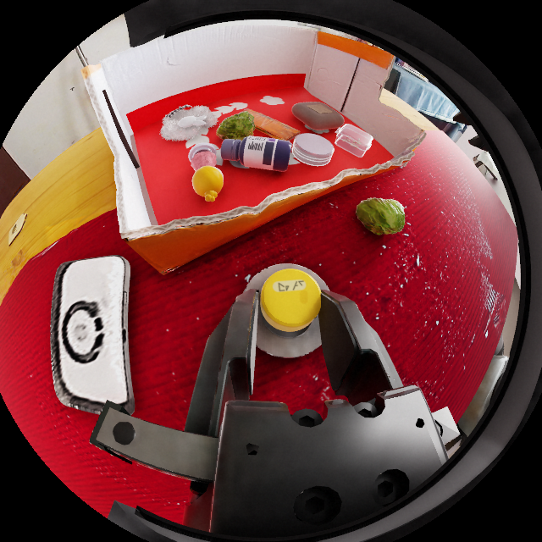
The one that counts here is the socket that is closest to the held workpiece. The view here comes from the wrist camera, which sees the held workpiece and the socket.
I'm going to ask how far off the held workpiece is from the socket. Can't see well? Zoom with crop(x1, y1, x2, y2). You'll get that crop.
crop(240, 240, 370, 370)
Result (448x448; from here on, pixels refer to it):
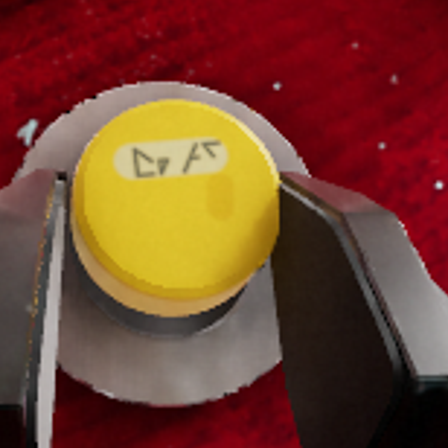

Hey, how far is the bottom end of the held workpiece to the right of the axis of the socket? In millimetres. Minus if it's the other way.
-0.5
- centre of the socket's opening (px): (170, 238)

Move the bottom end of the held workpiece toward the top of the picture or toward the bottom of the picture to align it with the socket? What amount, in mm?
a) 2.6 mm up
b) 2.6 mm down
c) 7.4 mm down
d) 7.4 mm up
b

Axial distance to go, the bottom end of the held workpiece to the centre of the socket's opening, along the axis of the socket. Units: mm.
Hard to tell when looking along the axis: probably 0 to 12 mm. A look from the side would settle it.
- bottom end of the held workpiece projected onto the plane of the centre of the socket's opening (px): (167, 221)
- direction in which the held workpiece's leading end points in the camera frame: [-0.04, 0.45, 0.89]
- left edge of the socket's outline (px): (70, 236)
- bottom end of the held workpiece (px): (170, 218)
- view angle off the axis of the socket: 14°

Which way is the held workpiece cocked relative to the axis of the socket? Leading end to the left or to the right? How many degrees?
right, 3°
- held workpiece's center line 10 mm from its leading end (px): (179, 197)
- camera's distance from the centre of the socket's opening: 11.3 cm
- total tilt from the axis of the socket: 7°
